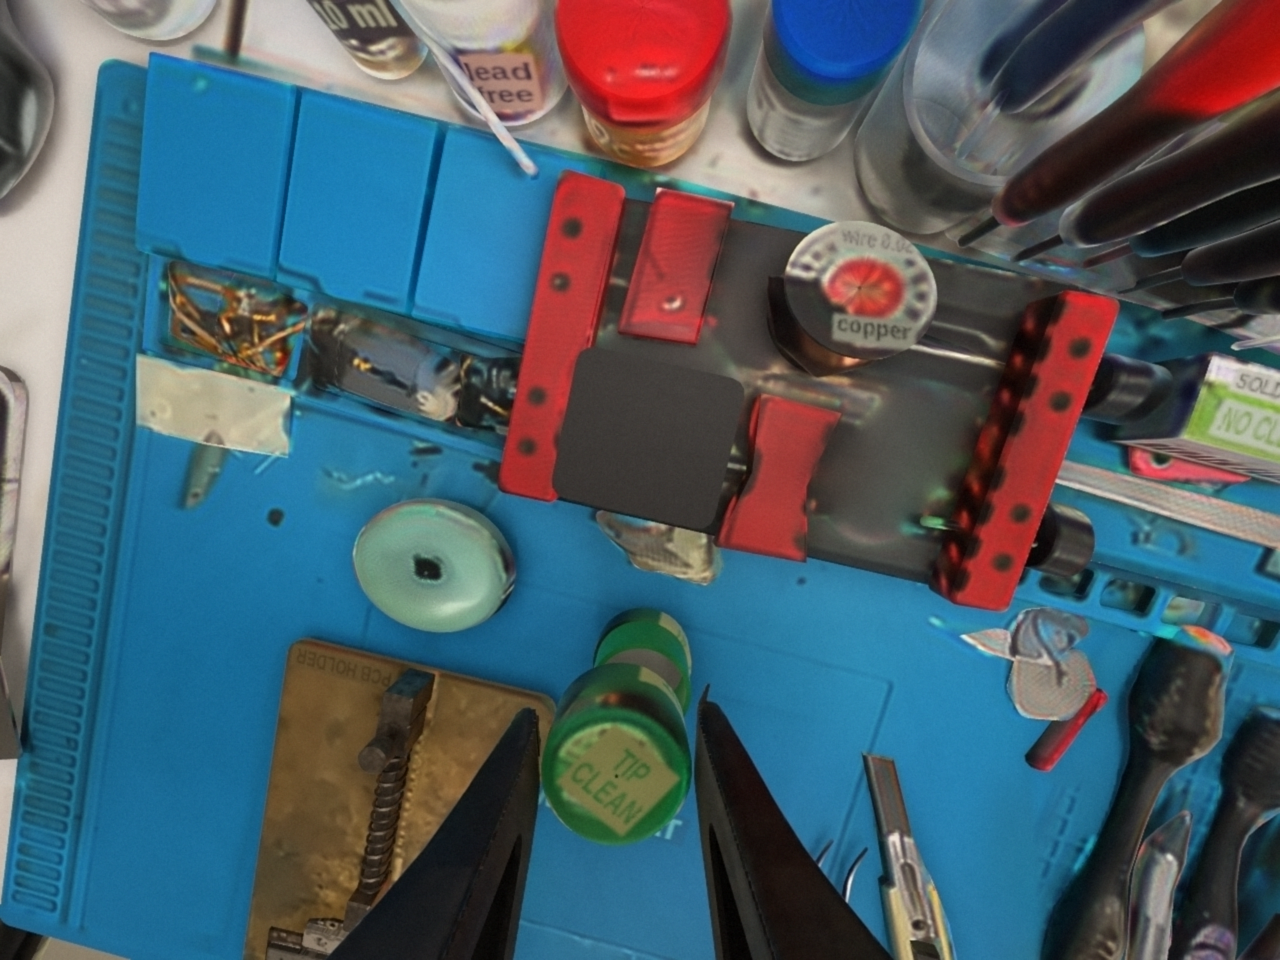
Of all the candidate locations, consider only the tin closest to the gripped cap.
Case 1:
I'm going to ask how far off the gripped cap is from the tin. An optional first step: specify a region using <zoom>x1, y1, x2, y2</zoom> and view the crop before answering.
<zoom>490, 590, 760, 860</zoom>
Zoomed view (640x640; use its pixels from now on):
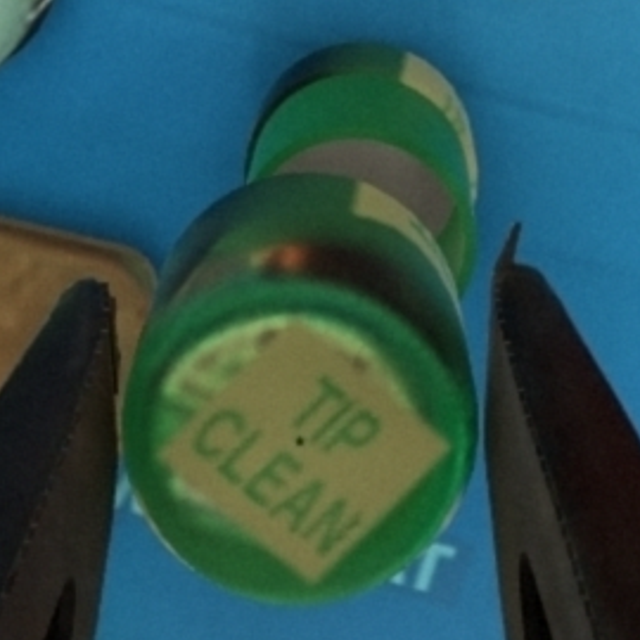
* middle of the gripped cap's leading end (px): (305, 325)
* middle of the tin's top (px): (355, 242)
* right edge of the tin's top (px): (477, 256)
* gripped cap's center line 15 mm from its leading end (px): (300, 425)
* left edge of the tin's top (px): (234, 228)
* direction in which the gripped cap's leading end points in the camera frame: [-0.02, -0.01, 1.00]
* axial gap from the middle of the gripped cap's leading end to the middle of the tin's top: 13.4 mm
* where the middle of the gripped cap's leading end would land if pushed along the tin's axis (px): (315, 246)
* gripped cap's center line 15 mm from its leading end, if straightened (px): (290, 442)

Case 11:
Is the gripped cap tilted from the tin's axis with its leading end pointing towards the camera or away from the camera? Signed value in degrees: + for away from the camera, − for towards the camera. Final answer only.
6

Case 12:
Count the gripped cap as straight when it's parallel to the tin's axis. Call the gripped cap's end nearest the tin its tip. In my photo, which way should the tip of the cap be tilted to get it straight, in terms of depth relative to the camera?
Toward the camera

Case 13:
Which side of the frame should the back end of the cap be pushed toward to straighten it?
Left

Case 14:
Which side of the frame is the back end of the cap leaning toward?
Right

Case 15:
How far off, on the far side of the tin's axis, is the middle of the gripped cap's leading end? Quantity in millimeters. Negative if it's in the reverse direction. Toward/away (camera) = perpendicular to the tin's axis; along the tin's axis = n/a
1.0

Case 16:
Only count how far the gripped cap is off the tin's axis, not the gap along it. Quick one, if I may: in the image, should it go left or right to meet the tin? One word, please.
right
